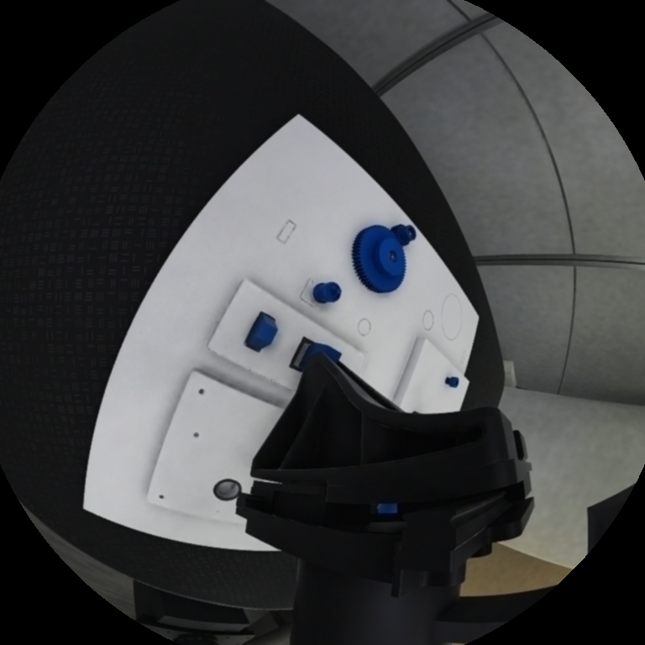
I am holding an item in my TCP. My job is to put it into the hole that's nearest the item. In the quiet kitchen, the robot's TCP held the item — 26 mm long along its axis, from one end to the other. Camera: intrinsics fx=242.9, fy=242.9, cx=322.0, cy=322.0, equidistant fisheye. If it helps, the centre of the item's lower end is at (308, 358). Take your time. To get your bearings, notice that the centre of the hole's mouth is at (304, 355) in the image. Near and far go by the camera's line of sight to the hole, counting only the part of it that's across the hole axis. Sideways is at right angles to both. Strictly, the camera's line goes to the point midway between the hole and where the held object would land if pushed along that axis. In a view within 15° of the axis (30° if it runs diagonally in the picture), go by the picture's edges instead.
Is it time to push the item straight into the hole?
No. Move the item 0.8 mm up in the image and 1.7 mm toward the camera. Then push it straight in.
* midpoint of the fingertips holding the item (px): (323, 358)
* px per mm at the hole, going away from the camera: 1.2
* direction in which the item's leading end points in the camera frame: [-0.50, -0.03, 0.87]
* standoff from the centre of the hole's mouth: 2.3 mm
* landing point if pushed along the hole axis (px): (306, 357)
